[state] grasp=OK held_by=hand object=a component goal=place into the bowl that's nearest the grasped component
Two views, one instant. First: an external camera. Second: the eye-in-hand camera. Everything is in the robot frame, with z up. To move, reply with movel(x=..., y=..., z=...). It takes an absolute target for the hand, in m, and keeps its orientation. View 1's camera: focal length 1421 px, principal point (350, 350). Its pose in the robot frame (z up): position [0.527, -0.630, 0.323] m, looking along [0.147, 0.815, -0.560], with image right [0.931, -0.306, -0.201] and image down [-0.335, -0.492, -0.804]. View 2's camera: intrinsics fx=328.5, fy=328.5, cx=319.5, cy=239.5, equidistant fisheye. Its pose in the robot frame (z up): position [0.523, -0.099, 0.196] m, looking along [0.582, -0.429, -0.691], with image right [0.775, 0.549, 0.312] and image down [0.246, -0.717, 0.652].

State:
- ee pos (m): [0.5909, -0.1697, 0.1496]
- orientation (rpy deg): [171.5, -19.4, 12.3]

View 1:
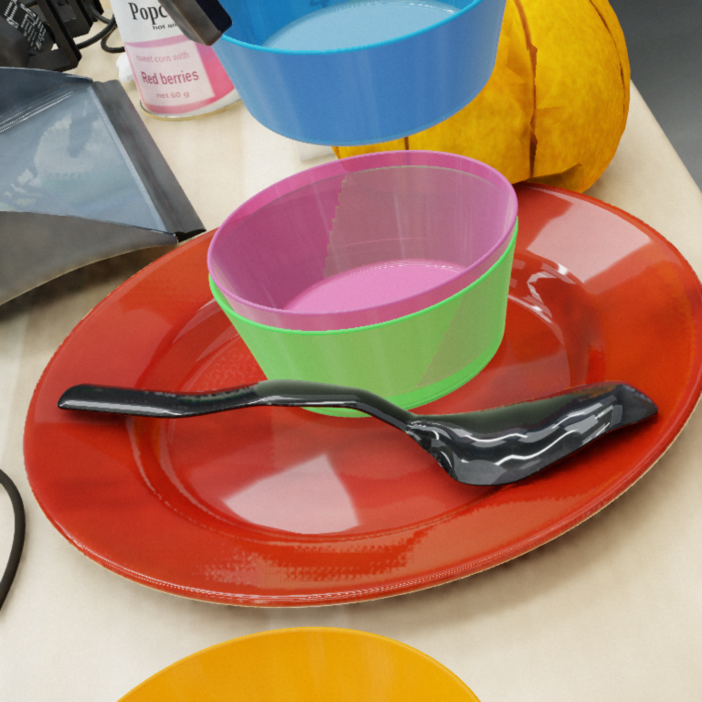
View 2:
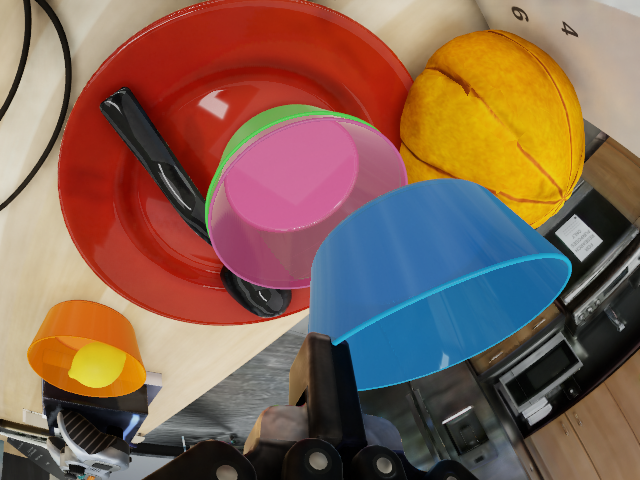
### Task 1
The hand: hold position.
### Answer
movel(x=0.5909, y=-0.1697, z=0.1496)

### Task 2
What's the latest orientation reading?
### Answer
[171.5, -19.4, 12.3]

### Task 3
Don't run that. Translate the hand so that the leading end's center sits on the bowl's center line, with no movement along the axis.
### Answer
movel(x=0.5697, y=-0.1947, z=0.1496)
